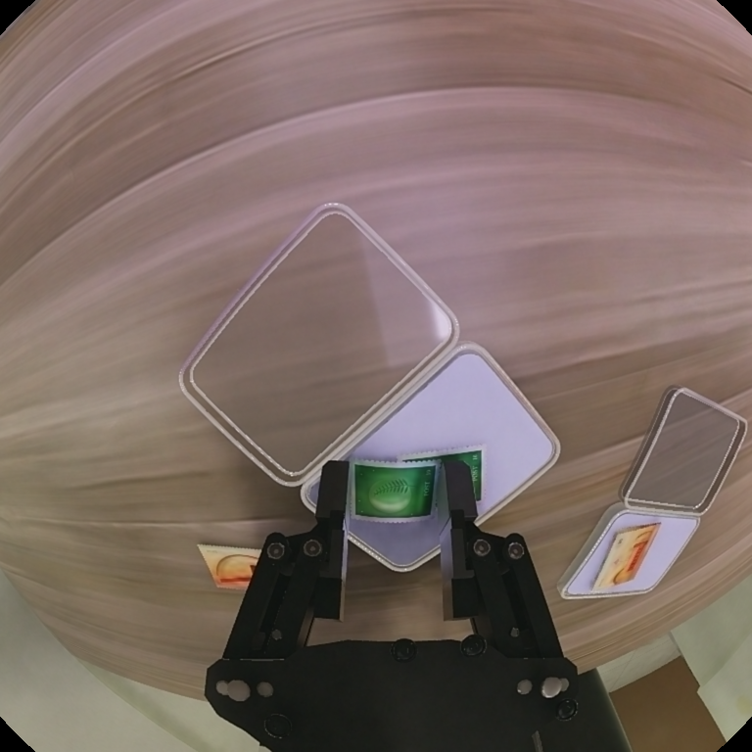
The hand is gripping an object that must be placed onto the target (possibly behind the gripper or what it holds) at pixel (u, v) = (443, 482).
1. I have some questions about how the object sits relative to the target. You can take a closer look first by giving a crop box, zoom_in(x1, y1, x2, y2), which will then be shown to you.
zoom_in(240, 300, 560, 620)
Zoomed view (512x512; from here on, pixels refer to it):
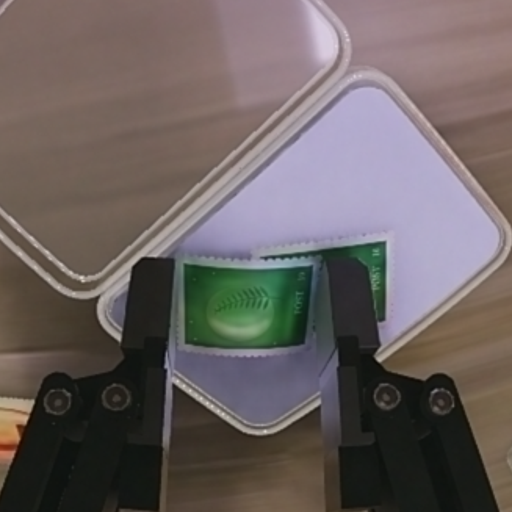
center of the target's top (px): (325, 291)
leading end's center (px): (246, 305)
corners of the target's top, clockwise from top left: (249, 248), (395, 230), (392, 328), (259, 345)
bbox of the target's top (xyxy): [249, 230, 395, 345]
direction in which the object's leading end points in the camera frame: [0.02, -0.26, 0.97]
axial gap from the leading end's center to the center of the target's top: 0.1 mm
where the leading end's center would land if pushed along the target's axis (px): (246, 304)
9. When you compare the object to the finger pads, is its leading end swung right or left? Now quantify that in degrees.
Can't tell exactly from this view: somewhere between 24° left and 9° right. I'd look again from closer, or from another side.
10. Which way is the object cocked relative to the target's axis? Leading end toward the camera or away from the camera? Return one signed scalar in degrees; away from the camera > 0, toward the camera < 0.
0
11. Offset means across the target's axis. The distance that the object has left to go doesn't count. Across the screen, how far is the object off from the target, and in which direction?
17.0 mm to the left
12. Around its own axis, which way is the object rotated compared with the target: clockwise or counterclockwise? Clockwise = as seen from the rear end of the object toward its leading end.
clockwise
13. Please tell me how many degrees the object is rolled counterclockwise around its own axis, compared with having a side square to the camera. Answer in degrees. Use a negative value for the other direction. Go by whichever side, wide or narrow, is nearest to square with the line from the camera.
-4
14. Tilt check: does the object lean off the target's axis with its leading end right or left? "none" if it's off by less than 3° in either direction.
none
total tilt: 0°
